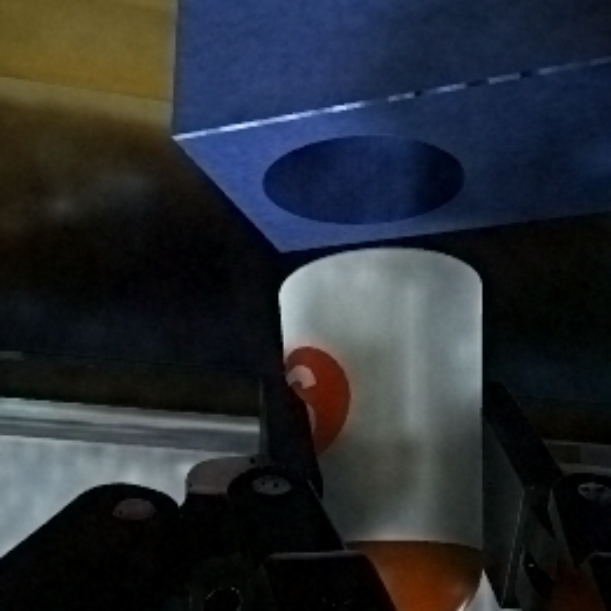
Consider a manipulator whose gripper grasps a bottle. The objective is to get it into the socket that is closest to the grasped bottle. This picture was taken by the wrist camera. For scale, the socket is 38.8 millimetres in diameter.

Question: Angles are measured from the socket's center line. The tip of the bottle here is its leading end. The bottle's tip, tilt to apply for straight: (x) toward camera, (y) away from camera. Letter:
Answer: x
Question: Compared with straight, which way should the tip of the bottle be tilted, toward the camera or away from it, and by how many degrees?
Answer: Toward the camera, 4°
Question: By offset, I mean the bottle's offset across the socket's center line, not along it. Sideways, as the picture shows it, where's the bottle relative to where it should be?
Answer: Too far right
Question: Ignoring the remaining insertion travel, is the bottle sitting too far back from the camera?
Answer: No.
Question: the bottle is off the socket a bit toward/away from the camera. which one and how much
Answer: toward, 13.4 mm
